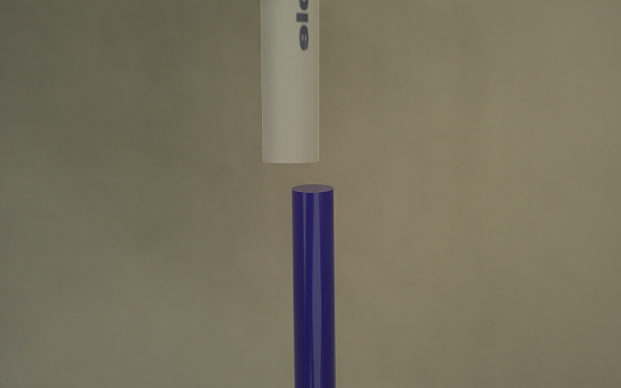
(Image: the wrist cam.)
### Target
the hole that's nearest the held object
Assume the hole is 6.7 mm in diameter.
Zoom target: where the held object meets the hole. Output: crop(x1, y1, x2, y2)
crop(190, 98, 480, 388)
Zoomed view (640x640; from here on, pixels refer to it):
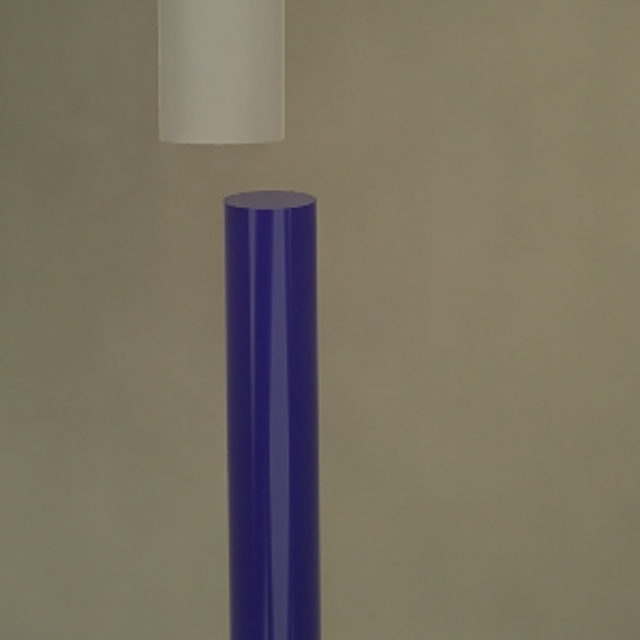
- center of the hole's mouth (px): (222, 138)
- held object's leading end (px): (269, 199)
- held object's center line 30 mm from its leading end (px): (275, 628)
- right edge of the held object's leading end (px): (316, 198)
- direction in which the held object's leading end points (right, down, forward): [-0.01, -0.98, -0.21]
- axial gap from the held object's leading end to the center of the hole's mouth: 4 mm
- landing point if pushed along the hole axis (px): (269, 142)
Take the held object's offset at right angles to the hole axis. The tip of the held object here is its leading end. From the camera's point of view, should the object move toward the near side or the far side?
Toward the far side.
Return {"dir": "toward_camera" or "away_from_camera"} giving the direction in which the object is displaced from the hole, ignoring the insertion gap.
{"dir": "toward_camera"}
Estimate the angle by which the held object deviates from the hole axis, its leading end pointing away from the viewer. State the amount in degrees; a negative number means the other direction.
-4
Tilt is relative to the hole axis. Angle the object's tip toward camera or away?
away
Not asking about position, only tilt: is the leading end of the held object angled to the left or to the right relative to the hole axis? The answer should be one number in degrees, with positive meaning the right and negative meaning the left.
-1
